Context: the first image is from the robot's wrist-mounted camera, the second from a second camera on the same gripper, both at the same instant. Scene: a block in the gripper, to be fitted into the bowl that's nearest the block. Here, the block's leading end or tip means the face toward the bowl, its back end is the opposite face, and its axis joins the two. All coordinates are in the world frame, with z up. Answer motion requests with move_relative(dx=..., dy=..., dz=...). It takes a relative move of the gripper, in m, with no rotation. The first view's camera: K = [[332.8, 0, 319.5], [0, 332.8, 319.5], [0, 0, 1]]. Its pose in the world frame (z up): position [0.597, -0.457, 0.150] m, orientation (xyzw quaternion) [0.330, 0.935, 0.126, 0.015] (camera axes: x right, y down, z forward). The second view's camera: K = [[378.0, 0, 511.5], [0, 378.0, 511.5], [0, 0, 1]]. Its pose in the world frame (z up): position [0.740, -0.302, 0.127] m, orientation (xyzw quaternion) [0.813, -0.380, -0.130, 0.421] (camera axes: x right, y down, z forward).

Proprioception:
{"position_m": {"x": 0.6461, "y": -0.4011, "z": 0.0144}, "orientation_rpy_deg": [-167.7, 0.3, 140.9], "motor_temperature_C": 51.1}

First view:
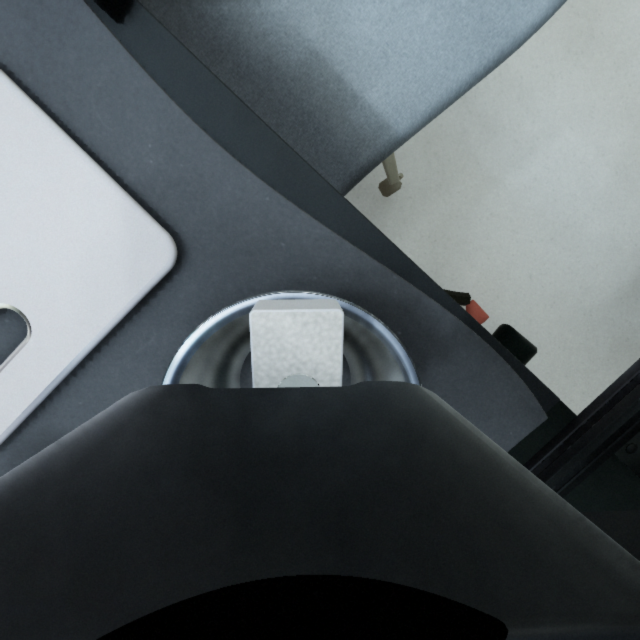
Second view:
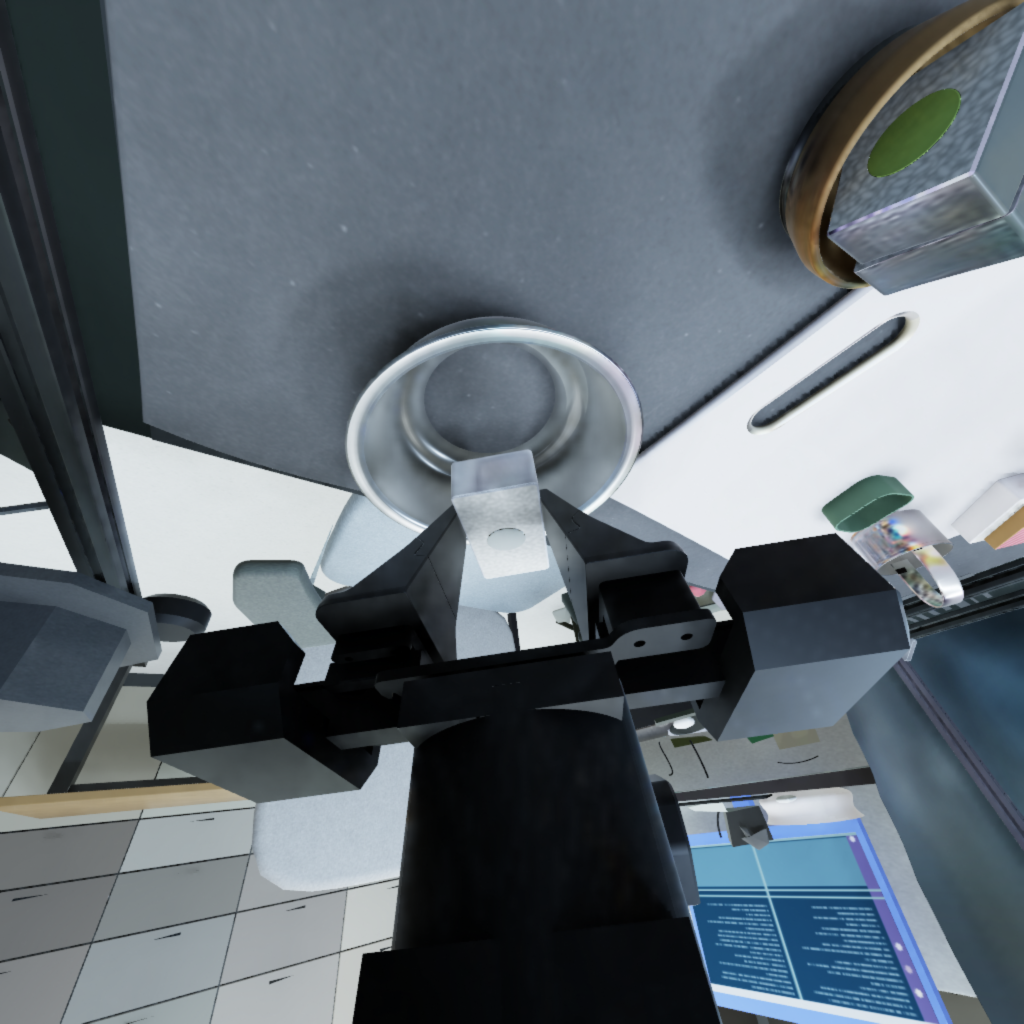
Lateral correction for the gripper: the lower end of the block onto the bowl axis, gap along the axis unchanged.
move_relative(dx=0.0181, dy=0.0195, dz=0.0000)
